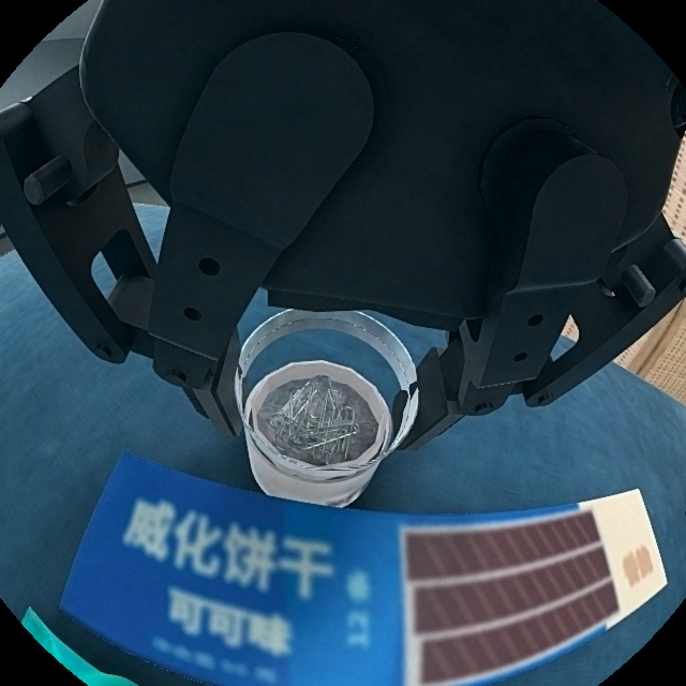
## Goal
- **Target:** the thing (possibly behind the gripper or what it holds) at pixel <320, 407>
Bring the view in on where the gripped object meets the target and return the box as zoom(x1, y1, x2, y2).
zoom(190, 310, 430, 550)
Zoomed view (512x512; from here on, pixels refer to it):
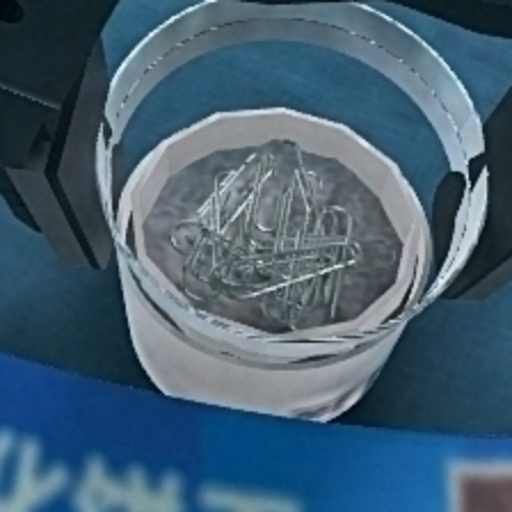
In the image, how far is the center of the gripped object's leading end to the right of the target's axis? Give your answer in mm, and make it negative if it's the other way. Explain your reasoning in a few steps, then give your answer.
Lower end at (288, 180), target at (278, 208)
Gap along the axis ≈ 7.7 mm
Pushed straight on, it lands at (283, 209)
Its miss has a component of 5.0 px to the right
Scale that way ≈ 5.89 px/mm
Offset = 5.0 / 5.89 = 0.8 mm
So: 0.8
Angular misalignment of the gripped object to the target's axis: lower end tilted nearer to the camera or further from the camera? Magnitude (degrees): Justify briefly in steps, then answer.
If it were straight, the gripped object would be seen about 41° from end-on
It's seen about 26° from end-on
Its top leans 41 - 26 = 15° nearer to the camera, so its lower end points further from the camera
So: Further, 15 degrees
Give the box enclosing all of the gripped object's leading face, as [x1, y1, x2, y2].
[111, 40, 455, 355]
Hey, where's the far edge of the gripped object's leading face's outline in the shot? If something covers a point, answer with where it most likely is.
(313, 44)
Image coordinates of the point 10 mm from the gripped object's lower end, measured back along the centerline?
(296, 151)
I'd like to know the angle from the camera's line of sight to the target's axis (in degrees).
39 degrees
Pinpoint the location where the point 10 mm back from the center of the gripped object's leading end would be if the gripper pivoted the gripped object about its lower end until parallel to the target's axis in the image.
(296, 136)
